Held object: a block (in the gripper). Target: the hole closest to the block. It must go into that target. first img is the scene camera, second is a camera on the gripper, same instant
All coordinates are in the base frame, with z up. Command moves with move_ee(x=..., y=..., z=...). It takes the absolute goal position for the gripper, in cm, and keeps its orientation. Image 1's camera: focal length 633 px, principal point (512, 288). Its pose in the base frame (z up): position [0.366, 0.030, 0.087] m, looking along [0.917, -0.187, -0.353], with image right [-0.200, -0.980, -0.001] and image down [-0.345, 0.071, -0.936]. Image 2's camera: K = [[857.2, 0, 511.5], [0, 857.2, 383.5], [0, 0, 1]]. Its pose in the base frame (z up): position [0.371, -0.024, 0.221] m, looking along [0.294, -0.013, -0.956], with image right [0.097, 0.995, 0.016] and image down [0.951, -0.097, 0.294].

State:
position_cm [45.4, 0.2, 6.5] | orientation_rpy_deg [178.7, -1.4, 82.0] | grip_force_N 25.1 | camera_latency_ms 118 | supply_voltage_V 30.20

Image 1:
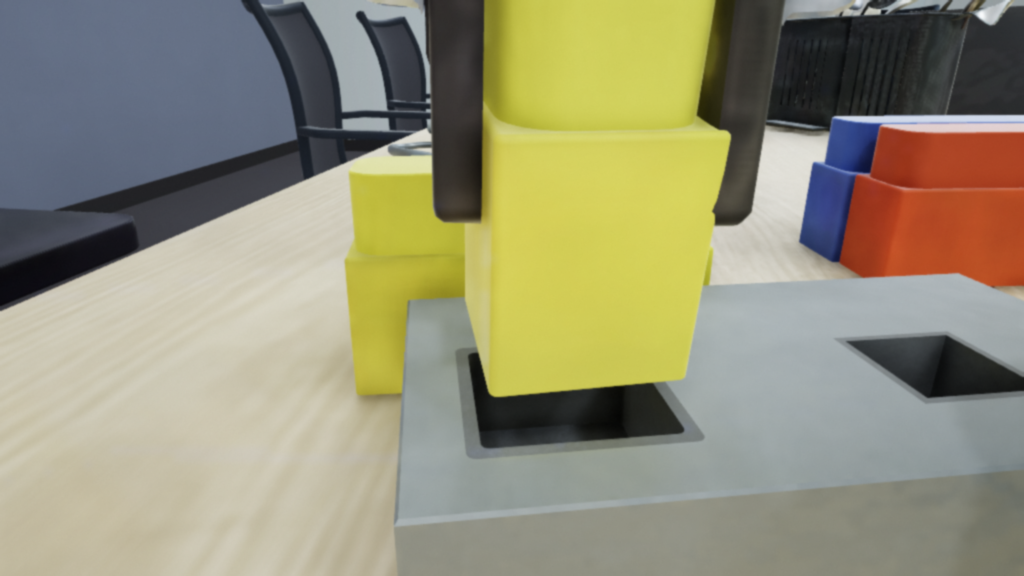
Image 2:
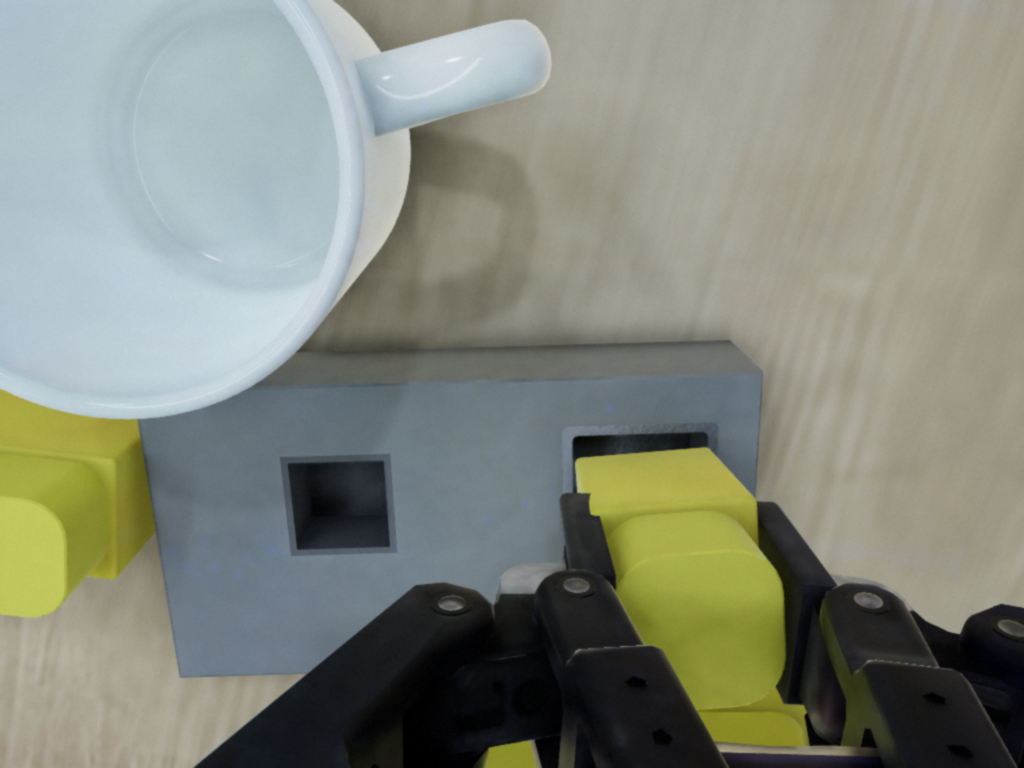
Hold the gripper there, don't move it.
move_ee(x=45.4, y=0.2, z=6.5)
